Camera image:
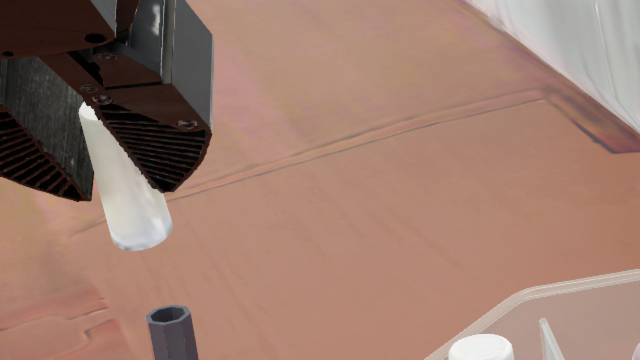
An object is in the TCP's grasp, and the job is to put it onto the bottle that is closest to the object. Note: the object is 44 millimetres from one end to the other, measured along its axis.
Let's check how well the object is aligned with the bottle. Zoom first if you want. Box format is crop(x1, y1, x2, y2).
crop(0, 30, 330, 360)
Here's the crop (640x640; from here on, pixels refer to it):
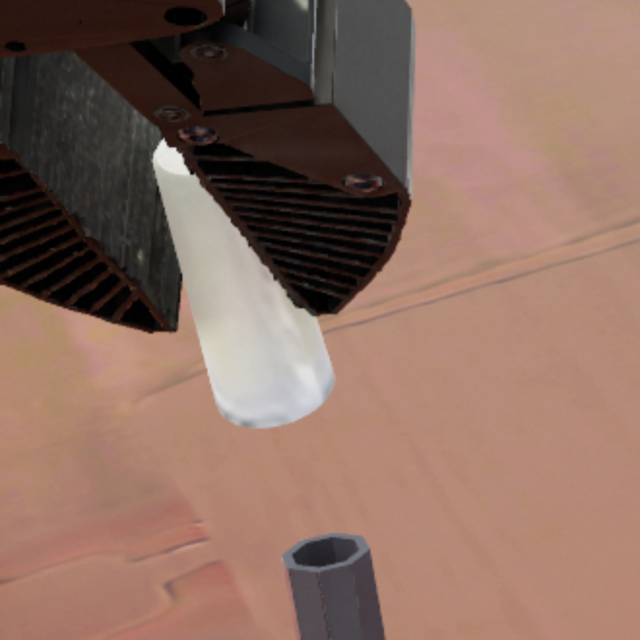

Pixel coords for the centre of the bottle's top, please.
(325, 552)

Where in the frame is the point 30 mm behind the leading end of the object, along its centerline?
(226, 223)

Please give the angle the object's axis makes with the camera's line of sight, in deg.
54°

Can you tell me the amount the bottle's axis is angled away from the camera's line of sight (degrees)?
66°

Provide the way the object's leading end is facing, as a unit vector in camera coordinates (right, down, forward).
[0.19, 0.79, 0.58]

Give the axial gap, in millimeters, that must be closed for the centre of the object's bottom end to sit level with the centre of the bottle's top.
25 mm

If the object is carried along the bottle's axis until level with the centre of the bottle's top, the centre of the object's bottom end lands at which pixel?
(303, 546)

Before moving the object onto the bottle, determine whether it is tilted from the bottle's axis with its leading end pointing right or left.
Right

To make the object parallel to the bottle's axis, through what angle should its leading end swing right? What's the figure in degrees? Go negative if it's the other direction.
-5

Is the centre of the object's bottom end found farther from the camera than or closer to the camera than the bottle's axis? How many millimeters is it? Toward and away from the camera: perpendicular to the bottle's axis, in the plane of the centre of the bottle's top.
Farther, 3 mm

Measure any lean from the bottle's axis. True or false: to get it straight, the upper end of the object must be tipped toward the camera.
False

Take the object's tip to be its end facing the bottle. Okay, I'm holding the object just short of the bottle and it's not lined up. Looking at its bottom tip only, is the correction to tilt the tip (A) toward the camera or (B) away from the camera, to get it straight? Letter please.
A
